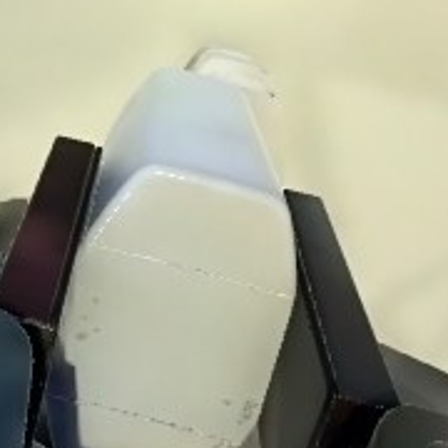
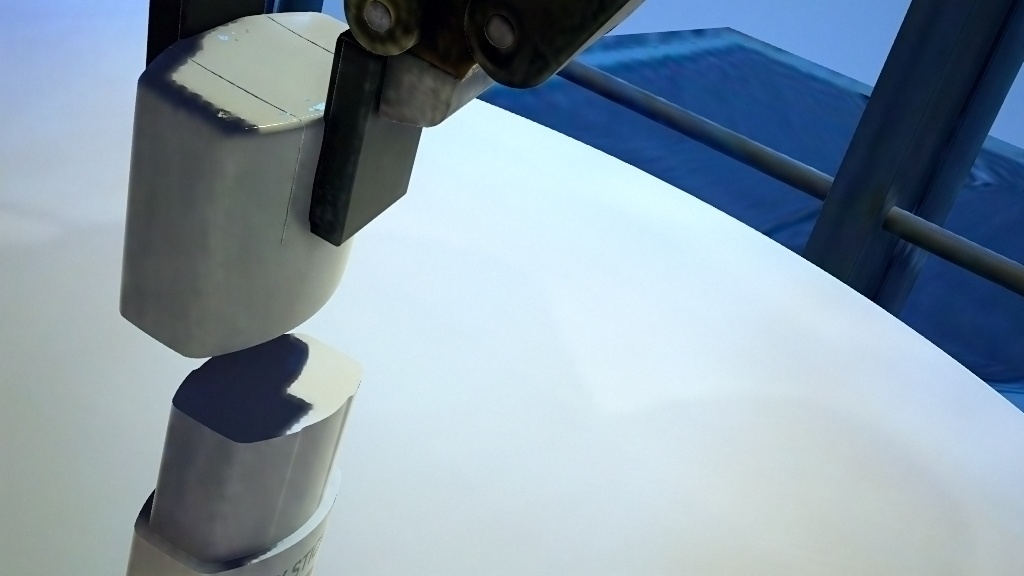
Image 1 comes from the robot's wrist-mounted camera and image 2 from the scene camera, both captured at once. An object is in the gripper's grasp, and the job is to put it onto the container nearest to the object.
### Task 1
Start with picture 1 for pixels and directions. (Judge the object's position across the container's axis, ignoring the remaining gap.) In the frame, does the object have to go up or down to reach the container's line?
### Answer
It has to go down in the frame.

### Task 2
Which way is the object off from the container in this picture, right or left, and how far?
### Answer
Left, 11.3 mm

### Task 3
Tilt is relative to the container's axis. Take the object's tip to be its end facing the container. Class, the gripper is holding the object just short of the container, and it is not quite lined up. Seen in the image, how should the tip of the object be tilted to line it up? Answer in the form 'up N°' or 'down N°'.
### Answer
down 10°
